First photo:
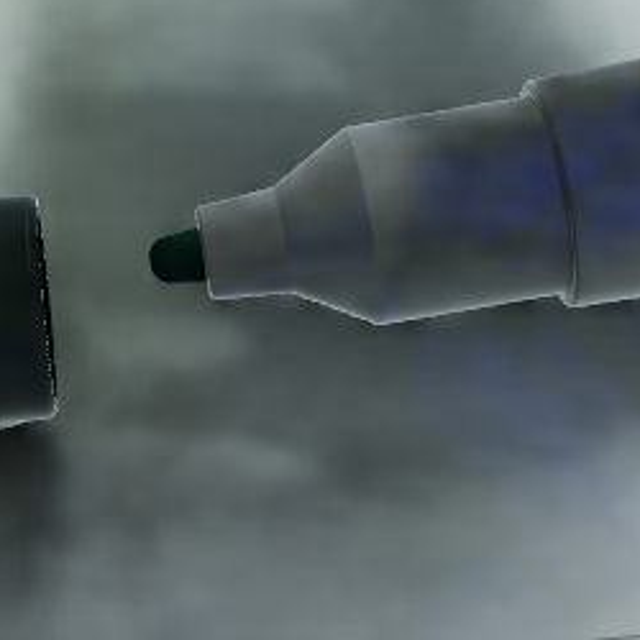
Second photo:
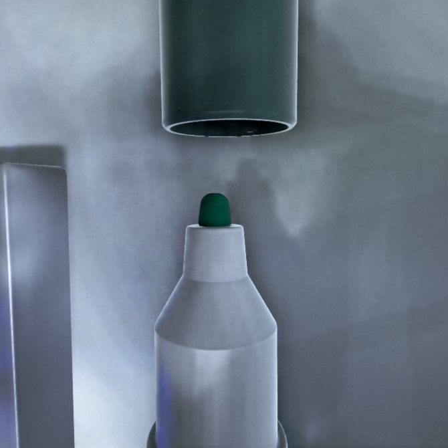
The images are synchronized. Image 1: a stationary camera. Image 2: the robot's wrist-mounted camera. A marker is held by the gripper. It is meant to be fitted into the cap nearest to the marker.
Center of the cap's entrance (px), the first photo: (46, 304)
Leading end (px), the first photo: (149, 262)
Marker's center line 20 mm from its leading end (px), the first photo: (413, 217)
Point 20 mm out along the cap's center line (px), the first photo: (308, 278)
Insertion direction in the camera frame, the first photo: [-0.99, 0.10, -0.01]
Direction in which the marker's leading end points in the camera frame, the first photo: [-0.99, 0.17, 0.01]
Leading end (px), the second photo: (214, 193)
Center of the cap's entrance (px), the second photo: (228, 129)
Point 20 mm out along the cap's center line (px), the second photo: (229, 279)
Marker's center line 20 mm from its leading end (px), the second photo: (215, 353)
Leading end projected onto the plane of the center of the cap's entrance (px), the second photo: (213, 126)
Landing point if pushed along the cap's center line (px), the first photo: (42, 273)
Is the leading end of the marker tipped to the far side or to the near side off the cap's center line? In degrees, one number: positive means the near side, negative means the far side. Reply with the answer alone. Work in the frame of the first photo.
-1
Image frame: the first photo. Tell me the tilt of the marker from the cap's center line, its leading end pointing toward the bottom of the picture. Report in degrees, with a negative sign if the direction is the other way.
4
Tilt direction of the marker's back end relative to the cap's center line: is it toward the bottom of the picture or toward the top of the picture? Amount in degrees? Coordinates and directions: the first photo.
4 deg up
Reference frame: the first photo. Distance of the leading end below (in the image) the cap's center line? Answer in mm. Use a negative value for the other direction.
-2
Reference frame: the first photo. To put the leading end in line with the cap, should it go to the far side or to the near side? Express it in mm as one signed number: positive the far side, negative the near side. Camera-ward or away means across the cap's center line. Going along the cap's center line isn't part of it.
3
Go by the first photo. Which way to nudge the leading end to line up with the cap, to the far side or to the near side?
Far side
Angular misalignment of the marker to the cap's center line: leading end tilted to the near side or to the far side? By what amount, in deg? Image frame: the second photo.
4 deg to the far side
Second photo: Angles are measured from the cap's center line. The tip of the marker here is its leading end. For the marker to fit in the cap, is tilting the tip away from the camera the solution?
No
